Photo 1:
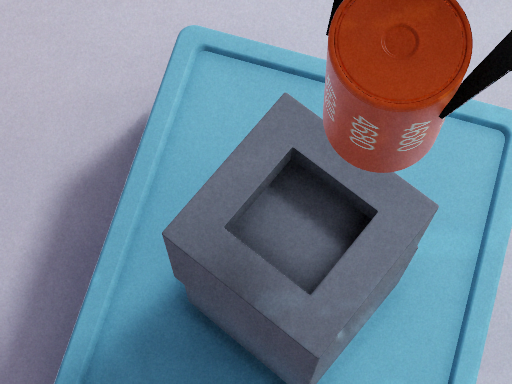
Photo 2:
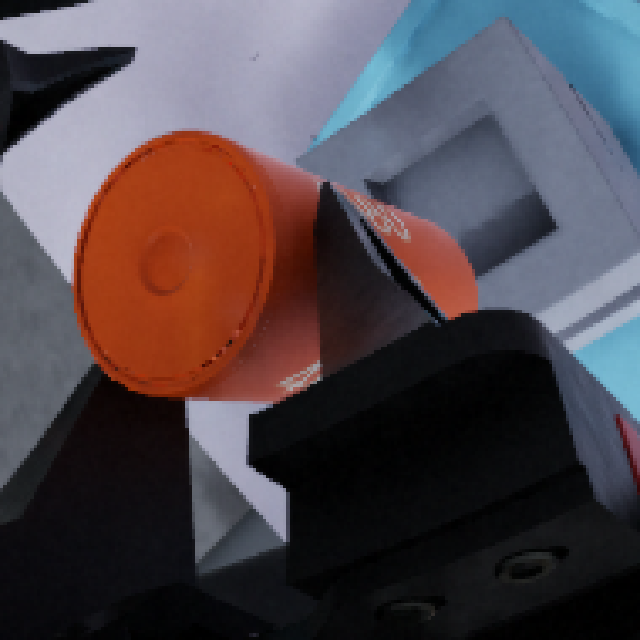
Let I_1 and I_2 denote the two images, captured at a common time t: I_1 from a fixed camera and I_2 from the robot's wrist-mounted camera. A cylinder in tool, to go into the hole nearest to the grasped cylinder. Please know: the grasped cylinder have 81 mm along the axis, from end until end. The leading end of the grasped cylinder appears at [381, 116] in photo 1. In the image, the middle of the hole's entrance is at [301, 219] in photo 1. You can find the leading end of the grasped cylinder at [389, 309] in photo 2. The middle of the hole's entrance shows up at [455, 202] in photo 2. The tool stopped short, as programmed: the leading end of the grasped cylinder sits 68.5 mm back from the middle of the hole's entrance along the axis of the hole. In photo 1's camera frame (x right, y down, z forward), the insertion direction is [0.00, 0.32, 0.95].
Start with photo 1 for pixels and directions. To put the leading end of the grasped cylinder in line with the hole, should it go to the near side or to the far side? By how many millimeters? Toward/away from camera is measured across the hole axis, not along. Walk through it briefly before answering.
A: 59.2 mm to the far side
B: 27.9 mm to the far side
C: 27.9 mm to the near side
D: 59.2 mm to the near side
Photo 1: leading end at [381, 116], hole at [301, 219]
Photo 2: leading end at [389, 309], hole at [455, 202]
Let g be the gap along the axis, d the offset away from photo 1's camera, and s the offset to the right in photo 1
s ≈ 22.9 mm
In photo 1 it looks 45.1 mm out along the axis: 0.3 g + 0.95 d - 0.08 s = 45.1
In photo 2 it looks 5.8 mm out along the axis: 0.37 g - 0.9 d + 0.25 s = 5.8
Solving: g = 68.1 mm, d = 27.9 mm
Answer: C
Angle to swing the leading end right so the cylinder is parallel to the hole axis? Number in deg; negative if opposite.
-1
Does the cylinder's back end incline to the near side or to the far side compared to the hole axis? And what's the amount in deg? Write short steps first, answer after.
If it were straight, the cylinder would be seen about 24° from end-on
It's seen about 18° from end-on
Its back end leans 24 - 18 = 6° to the near side, so its leading end points to the far side
Answer: 6° to the near side
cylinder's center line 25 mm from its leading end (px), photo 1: [386, 96]
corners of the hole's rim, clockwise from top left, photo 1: [292, 146], [378, 211], [310, 296], [222, 227]
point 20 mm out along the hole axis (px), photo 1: [303, 205]
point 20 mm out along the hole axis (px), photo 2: [432, 194]
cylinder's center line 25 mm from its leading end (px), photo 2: [336, 298]
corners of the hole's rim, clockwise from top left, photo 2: [361, 177], [483, 95], [559, 228], [424, 309]
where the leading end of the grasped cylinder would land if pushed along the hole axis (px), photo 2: [480, 311]
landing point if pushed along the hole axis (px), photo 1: [363, 174]
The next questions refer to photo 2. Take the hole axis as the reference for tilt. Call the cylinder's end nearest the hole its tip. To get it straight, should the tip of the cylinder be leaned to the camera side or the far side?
Lean it 4° to the far side.
